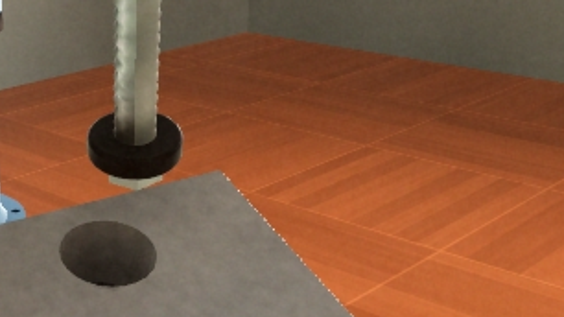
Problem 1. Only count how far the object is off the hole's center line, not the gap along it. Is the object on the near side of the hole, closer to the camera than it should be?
No
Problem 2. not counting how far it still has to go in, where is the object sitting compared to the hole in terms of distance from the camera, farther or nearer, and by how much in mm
farther, 6 mm
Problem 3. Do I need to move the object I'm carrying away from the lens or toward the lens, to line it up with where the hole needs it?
I need to move it toward the lens.
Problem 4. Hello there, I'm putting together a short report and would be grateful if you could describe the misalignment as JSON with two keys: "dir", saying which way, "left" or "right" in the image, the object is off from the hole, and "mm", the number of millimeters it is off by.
{"dir": "right", "mm": 2}
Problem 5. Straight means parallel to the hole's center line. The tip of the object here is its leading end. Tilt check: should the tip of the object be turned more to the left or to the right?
left
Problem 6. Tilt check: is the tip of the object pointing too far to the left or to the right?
right
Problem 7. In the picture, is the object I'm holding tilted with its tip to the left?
No
